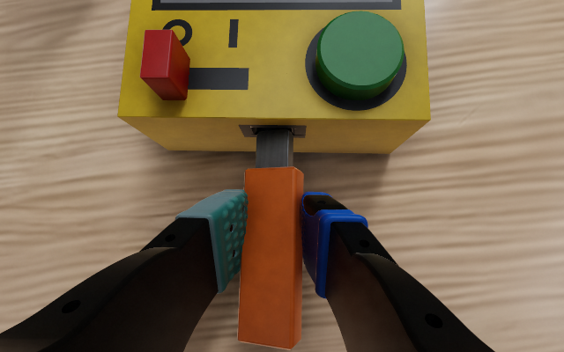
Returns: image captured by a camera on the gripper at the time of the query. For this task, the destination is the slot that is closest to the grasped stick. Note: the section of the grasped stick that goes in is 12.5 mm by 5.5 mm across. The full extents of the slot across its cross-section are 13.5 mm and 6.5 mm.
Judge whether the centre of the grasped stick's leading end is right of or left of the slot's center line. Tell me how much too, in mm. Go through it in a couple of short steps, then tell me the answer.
Leading end at (275, 131), slot at (273, 131)
Gap along the axis ≈ 0.8 mm
Pushed straight in, it lands at (275, 129)
Its miss has a component of 1.7 px right
Scale that way ≈ 2.71 px/mm
Offset = 1.7 / 2.71 = 0.6 mm
Answer: right, 0.6 mm
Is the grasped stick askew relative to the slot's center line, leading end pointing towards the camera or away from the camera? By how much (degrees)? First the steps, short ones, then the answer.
If it were straight, the grasped stick would be seen about 72° from end-on
It's seen about 73° from end-on
Its rear end leans 73 - 72 = 1° away from the camera, so its leading end points towards the camera
Answer: towards, 1°
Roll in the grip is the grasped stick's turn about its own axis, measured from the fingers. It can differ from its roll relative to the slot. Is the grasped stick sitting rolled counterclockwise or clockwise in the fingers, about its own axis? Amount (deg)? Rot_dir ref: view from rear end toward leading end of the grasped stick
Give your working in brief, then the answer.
Across its leading end, its midline runs from (259, 133) to (291, 130)
Square in the fingers, that would run from (258, 131) to (292, 131)
So it's rolled about 18° counterclockwise
Answer: counterclockwise, 18°
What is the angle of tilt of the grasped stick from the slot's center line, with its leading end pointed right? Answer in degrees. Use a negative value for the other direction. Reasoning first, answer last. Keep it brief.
Leading end at (275, 131)
50 mm back along its center line: (271, 273)
If it were straight, that would be at (271, 273)
The difference has a component of 0.0 px left
At about 2.95 px/mm, that's 0.0 / 2.95 = 0.0 mm
Its rear end leans asin(0.0 / 50) = 0° that way
Answer: 0
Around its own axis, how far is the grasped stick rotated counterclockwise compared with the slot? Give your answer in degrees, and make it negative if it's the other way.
19
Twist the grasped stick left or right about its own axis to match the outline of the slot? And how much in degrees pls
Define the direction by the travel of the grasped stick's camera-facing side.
right, 19°
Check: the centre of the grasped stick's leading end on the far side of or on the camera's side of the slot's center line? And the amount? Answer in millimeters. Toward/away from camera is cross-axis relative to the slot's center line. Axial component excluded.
camera's side, 2.5 mm
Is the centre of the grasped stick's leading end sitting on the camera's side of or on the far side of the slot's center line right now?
camera's side
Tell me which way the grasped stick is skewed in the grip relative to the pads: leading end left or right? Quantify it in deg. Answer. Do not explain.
0°
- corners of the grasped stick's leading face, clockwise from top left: (256, 130), (288, 127), (293, 132), (262, 135)
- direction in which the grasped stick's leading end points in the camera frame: [0.02, -0.99, 0.16]
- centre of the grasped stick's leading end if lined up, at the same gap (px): (273, 133)
